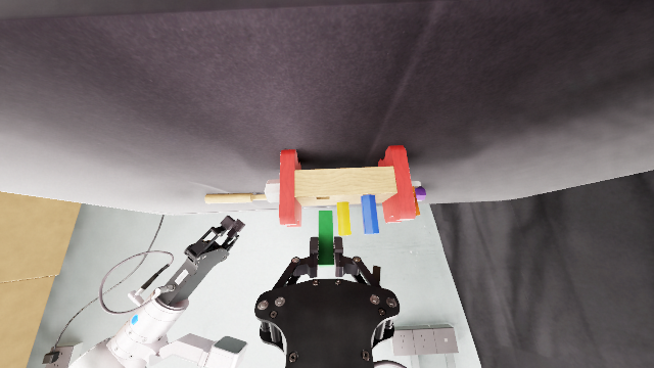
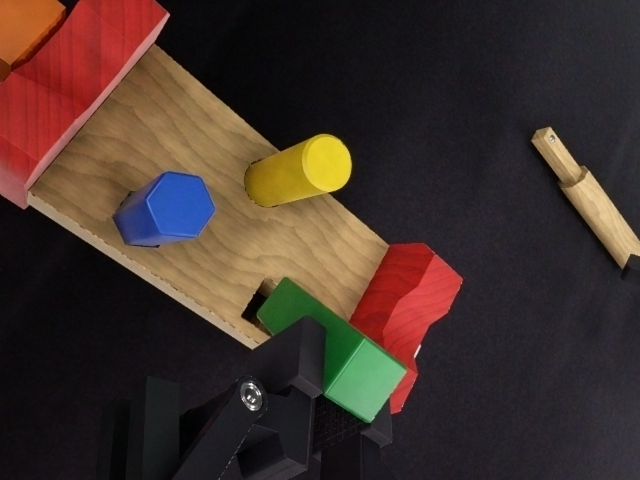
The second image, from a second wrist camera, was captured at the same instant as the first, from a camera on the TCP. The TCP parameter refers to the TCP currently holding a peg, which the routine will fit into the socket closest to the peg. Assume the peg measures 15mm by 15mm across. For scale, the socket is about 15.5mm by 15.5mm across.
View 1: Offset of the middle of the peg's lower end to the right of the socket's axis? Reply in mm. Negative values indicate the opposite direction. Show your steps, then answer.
Leading end at [325, 212], socket at [322, 198]
Gap along the axis ≈ 15.9 mm
Pushed straight in, it lands at [324, 198]
Its miss has a component of 2.2 px to the right
Scale that way ≈ 0.9 px/mm
Offset = 2.2 / 0.9 = 2.4 mm
Final answer: +2.4
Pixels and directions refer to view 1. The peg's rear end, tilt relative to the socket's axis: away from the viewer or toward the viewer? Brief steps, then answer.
If it were straight, the peg would be seen about 83° from end-on
It's seen about 68° from end-on
Its rear end leans 83 - 68 = 15° toward the viewer, so its leading end points away from the viewer
Final answer: toward
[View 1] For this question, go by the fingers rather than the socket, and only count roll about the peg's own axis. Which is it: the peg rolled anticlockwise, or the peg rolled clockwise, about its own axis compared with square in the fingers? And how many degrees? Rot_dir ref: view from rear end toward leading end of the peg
2 degrees anticlockwise
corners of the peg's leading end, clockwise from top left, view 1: [318, 210], [332, 209], [332, 215], [318, 215]
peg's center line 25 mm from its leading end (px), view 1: [325, 235]
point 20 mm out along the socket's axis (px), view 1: [323, 216]
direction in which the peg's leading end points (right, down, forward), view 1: [-0.02, -0.86, 0.51]
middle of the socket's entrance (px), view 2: [271, 308]
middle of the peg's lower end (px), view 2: [287, 307]
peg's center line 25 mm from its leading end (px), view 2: [317, 335]
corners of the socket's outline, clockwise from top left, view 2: [265, 276], [299, 301], [276, 340], [240, 316]
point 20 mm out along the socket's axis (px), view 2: [298, 313]
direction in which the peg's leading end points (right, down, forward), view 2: [-0.38, -0.18, 0.91]
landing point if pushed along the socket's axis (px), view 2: [266, 303]
